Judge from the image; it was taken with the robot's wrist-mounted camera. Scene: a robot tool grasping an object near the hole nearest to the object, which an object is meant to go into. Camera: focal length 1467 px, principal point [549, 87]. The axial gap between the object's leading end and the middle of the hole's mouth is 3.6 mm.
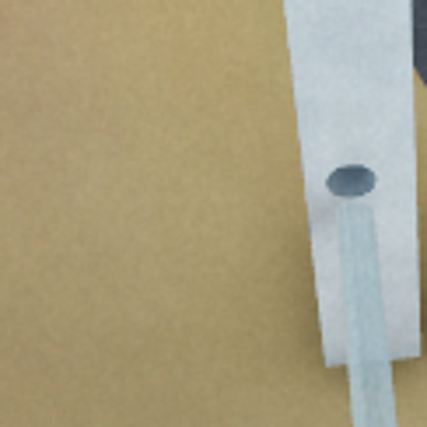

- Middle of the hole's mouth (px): [351, 181]
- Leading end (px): [354, 212]
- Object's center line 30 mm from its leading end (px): [369, 368]
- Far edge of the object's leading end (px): [355, 225]
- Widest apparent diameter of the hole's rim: 51 px
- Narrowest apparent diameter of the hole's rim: 33 px
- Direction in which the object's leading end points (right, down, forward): [-0.16, -0.70, 0.69]
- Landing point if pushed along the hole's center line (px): [353, 195]
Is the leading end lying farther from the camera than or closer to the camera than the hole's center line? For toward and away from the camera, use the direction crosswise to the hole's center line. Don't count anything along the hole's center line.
Farther
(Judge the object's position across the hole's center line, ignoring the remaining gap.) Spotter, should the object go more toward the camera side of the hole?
Yes
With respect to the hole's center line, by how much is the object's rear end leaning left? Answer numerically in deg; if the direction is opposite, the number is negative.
-1
